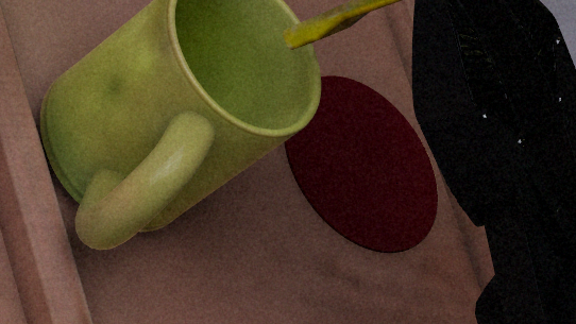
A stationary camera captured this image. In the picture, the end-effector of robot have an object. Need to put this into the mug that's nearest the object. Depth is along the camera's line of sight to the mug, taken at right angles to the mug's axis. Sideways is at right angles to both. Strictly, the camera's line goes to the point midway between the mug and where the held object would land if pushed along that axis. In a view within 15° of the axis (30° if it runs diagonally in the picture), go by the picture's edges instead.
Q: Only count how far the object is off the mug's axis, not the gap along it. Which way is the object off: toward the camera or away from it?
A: Away from the camera, 14.2 mm.
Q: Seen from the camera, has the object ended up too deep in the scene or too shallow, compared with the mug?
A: Too deep
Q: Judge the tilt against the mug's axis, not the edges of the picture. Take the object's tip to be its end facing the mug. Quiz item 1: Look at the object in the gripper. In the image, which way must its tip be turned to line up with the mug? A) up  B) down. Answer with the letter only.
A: B
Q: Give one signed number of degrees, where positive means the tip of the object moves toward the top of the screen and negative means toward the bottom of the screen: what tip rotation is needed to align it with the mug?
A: -12
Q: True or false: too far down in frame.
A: True
